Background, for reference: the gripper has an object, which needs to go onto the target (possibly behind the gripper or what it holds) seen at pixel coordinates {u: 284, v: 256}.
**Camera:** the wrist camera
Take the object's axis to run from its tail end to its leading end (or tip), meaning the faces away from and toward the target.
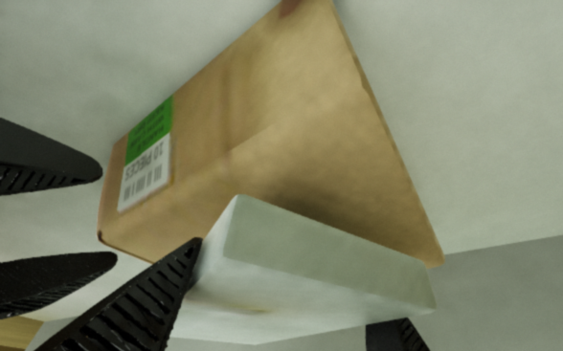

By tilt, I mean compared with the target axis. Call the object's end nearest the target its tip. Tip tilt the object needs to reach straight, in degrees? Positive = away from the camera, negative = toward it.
+5°
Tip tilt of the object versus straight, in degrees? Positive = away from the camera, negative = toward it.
-5°
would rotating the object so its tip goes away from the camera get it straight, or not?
yes
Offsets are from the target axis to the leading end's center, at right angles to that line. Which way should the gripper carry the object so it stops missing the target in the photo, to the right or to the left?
It should carry it to the right.
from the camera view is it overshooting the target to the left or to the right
to the left
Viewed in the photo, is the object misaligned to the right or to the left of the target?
Left
